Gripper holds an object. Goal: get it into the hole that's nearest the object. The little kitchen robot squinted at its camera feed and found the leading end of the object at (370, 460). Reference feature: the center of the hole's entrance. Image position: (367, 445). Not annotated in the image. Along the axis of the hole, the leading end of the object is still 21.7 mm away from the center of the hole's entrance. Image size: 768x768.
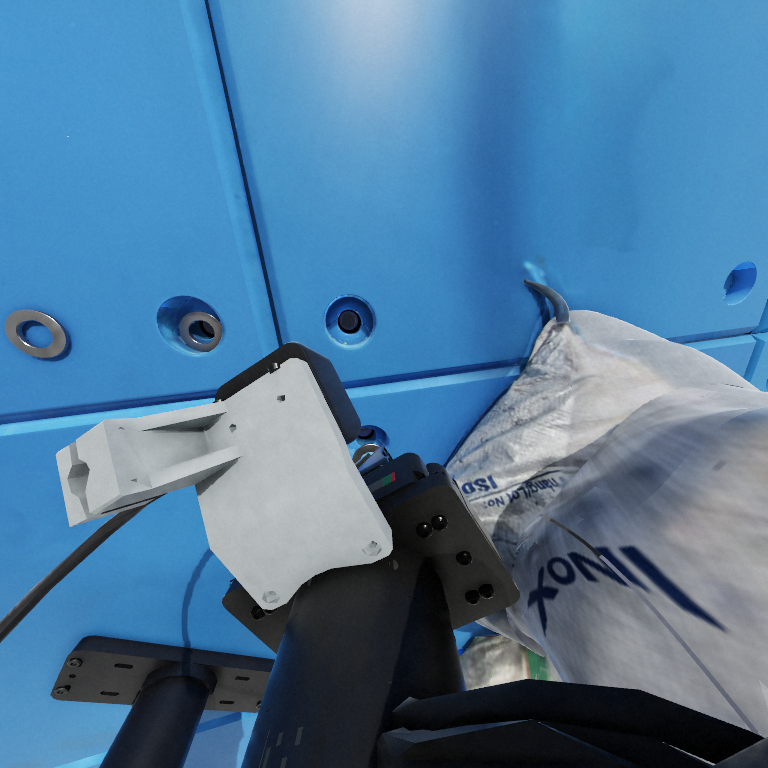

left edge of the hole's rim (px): (345, 450)
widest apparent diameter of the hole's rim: 44 px
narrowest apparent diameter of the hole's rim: 39 px
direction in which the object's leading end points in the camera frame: [-0.09, -0.11, 0.99]
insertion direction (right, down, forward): [-0.17, -0.26, 0.95]
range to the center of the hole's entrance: 21.5 cm
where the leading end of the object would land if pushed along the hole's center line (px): (367, 446)
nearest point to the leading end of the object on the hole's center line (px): (370, 459)
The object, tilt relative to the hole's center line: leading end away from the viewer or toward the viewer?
away
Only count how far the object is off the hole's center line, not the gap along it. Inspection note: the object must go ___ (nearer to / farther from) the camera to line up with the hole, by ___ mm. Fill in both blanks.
Nearer to, 1.7 mm
